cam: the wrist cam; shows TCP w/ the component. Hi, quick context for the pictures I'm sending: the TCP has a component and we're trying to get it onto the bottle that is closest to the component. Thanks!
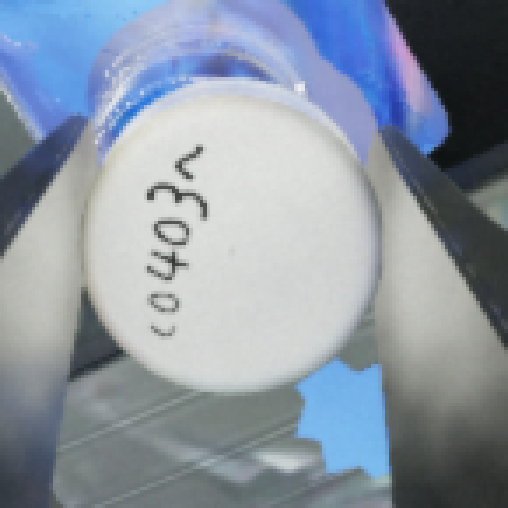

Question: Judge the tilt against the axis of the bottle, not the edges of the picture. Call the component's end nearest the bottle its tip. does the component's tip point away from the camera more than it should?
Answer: yes
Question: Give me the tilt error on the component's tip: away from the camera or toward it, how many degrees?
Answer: Away from the camera, 13°
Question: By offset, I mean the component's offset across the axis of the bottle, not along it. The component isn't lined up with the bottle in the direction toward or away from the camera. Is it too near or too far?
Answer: Too far
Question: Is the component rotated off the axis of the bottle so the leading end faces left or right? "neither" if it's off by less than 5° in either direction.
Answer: neither
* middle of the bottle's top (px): (192, 179)
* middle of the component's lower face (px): (231, 215)
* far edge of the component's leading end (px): (227, 347)
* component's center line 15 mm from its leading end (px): (231, 234)
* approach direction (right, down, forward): [-0.03, -0.30, 0.95]
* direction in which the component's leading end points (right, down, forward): [-0.02, -0.09, 1.00]
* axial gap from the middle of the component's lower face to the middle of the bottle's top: 5.6 mm
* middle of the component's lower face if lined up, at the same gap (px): (191, 192)
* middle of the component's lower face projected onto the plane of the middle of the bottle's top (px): (231, 201)
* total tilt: 13°
